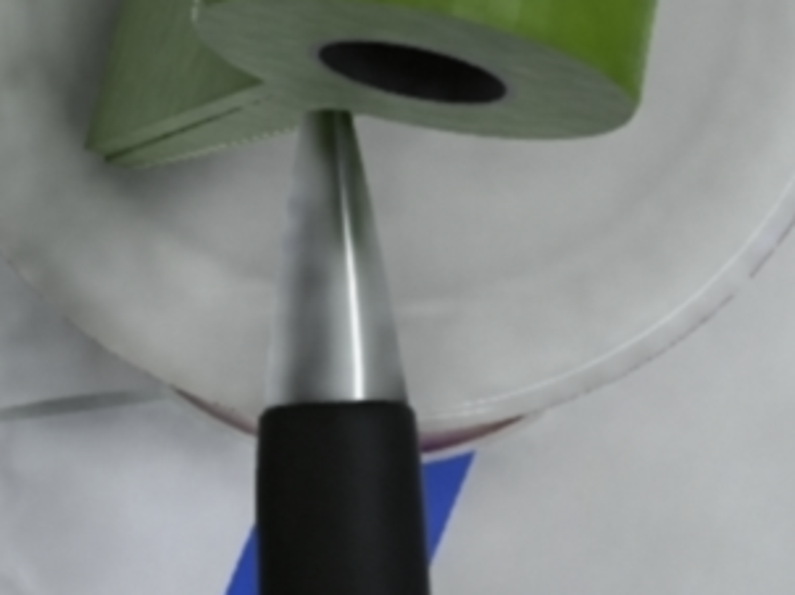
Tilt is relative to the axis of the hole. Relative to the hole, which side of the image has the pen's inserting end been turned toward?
Left
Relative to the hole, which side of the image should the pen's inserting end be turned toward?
Right
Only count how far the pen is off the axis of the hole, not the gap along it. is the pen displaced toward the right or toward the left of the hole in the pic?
toward the left
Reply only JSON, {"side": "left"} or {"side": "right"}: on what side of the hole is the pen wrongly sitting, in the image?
{"side": "left"}
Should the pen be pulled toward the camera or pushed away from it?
pulled
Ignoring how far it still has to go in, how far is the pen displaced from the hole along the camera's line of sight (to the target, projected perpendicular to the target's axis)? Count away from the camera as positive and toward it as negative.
+9.3 mm
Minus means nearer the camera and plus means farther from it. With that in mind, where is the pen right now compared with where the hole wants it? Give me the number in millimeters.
+9.3 mm
